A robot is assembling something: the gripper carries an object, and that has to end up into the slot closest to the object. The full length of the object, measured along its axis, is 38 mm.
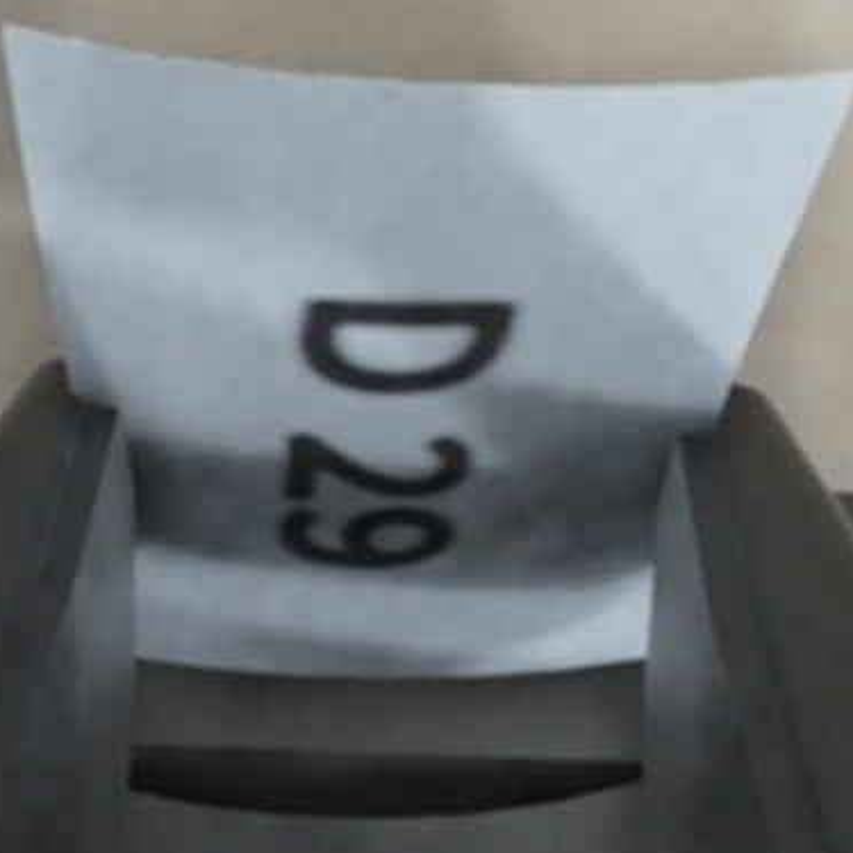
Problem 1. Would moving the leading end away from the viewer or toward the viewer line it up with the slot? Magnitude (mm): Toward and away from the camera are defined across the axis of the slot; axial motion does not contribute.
3.5 mm toward
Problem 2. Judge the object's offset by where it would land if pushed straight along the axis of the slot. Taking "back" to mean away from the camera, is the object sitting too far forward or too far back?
too far back
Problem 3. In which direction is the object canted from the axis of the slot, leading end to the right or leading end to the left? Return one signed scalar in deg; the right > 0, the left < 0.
-4.3
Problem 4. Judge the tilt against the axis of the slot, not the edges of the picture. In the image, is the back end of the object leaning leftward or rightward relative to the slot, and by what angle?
Rightward, 4.3°
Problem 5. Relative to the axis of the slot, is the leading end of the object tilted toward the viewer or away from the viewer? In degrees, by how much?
1.3 deg away
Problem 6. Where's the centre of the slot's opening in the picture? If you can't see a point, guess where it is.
(366, 785)
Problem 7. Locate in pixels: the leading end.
(379, 669)
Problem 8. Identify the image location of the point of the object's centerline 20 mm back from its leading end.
(407, 415)
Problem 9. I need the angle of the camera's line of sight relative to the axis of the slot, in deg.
19.4
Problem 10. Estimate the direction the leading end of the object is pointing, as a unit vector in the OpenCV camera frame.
[0.01, 0.47, 0.88]
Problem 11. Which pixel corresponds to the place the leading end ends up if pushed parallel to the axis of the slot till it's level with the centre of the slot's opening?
(381, 687)
